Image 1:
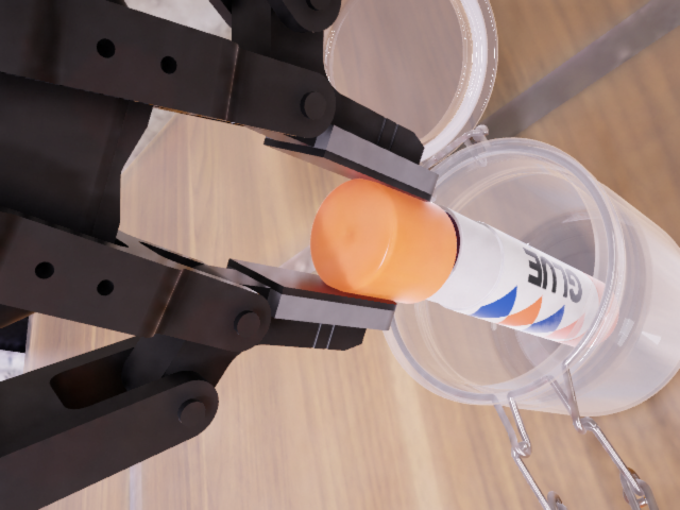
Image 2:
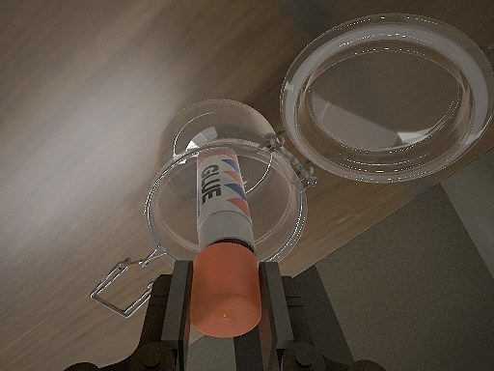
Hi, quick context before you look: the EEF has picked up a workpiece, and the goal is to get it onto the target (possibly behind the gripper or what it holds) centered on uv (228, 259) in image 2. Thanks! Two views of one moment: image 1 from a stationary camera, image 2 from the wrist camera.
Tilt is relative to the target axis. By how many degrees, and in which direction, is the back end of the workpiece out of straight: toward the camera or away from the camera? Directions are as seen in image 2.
4°, away from the camera
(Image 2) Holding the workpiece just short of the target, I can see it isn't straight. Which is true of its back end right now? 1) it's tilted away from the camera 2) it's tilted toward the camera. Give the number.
1
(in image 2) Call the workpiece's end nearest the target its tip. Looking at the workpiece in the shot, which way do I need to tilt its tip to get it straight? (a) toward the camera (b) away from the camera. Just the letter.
b
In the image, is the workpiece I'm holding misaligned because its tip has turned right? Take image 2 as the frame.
Yes
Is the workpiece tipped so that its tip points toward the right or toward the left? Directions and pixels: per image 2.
Its tip points toward the right.
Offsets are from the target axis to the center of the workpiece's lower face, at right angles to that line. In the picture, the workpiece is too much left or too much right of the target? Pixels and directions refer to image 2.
Too much left
